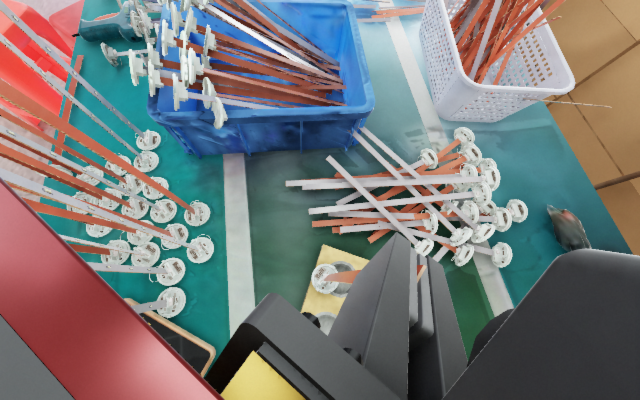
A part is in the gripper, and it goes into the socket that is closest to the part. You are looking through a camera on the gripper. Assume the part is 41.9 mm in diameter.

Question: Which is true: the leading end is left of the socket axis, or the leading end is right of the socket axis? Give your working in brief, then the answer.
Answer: Leading end at (325,278), socket at (340,278)
Gap along the axis ≈ 8.0 mm
Pushed straight in, it lands at (324,278)
Its miss has a component of 16.0 px left
Scale that way ≈ 0.64 px/mm
Offset = 16.0 / 0.64 = 25.0 mm
Answer: left
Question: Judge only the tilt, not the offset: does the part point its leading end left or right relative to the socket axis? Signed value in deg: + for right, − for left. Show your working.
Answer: Leading end at (325,278)
50 mm back along its center line: (328,278)
If it were straight, that would be at (329,278)
The difference has a component of 0.7 px left
At about 0.76 px/mm, that's 0.7 / 0.76 = 0.9 mm
Its tail end leans asin(0.9 / 50) = 1° that way, so its leading end points right
Answer: 1
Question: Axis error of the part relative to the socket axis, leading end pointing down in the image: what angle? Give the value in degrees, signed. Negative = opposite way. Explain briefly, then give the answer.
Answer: Leading end at (325,278)
50 mm back along its center line: (328,278)
If it were straight, that would be at (329,278)
The difference has a component of 0.3 px down in the image
At about 0.81 px/mm, that's 0.3 / 0.81 = 0.4 mm
Its tail end leans asin(0.4 / 50) = 0° that way
Answer: 0
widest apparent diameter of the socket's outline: 31 px
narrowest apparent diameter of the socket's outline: 29 px
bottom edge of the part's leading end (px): (325,293)
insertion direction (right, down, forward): [-0.08, 0.32, 0.94]
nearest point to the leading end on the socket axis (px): (341,278)
